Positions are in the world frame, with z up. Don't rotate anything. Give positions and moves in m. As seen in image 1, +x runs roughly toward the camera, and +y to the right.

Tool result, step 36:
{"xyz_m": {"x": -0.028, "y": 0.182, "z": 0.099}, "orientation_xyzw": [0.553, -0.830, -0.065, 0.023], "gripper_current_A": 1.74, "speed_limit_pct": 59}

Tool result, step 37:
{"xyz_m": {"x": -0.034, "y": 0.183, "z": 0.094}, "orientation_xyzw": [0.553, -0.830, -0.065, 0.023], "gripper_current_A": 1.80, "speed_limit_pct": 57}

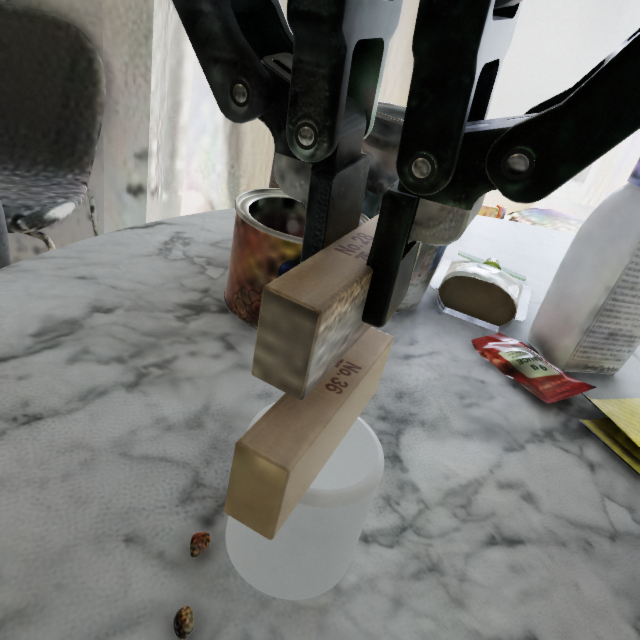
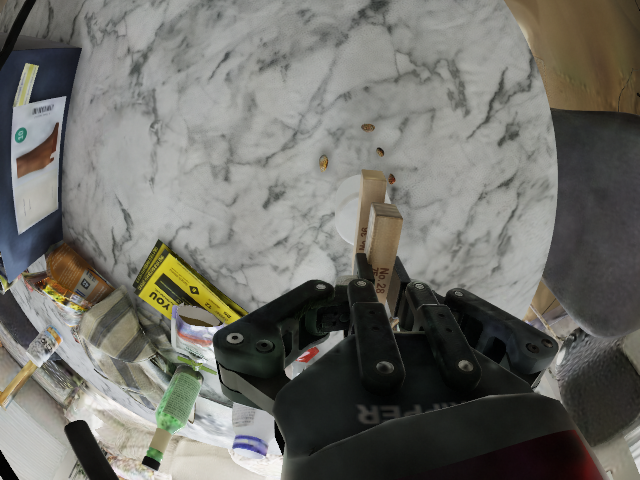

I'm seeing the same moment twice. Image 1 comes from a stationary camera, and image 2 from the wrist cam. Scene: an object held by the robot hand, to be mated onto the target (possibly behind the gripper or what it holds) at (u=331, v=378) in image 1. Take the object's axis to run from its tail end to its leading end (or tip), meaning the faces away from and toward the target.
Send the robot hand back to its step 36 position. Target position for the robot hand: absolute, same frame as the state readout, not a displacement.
{"x": -0.028, "y": 0.182, "z": 0.099}
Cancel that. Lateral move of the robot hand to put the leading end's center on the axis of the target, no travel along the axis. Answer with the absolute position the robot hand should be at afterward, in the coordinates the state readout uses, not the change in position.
{"x": -0.023, "y": 0.183, "z": 0.094}
